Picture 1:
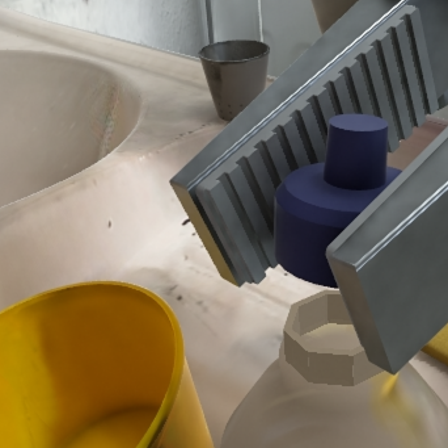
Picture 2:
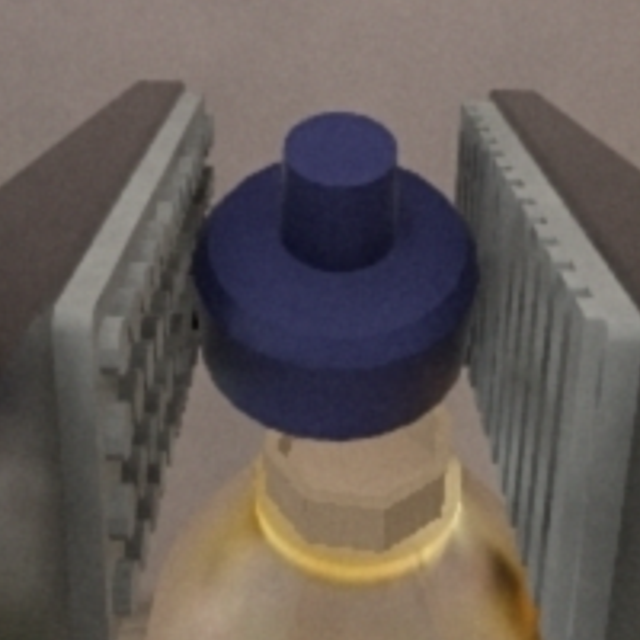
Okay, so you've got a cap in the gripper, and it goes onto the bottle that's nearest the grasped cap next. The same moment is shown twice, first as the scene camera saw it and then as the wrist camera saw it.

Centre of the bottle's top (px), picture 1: [338, 320]
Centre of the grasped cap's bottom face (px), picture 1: [349, 253]
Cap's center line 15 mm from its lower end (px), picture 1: [355, 166]
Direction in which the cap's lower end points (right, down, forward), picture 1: [-0.04, 0.88, 0.47]
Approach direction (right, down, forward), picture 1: [0.04, 0.83, 0.56]
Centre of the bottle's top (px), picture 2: [360, 431]
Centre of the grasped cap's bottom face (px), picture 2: [334, 328]
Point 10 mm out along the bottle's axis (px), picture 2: [361, 361]
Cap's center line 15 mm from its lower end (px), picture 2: [338, 212]
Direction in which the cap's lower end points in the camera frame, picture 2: [-0.04, 0.70, 0.71]
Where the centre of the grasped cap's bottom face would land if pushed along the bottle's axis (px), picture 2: [334, 435]
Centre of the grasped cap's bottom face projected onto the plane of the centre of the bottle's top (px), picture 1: [350, 325]

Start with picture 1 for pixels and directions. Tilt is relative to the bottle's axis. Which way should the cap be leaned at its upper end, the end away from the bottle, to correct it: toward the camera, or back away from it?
Toward the camera

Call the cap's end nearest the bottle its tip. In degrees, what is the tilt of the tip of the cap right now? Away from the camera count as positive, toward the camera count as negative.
-6°

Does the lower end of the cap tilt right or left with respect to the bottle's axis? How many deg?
4° left

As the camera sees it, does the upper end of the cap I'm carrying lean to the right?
Yes

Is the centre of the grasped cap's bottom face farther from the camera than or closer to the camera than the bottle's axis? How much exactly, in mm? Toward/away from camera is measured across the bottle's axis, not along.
1 mm closer

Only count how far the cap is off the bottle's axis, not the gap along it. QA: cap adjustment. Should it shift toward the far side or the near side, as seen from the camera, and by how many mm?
Far side, 1 mm

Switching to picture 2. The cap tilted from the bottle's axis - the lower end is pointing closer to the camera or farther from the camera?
Farther

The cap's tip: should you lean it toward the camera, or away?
toward
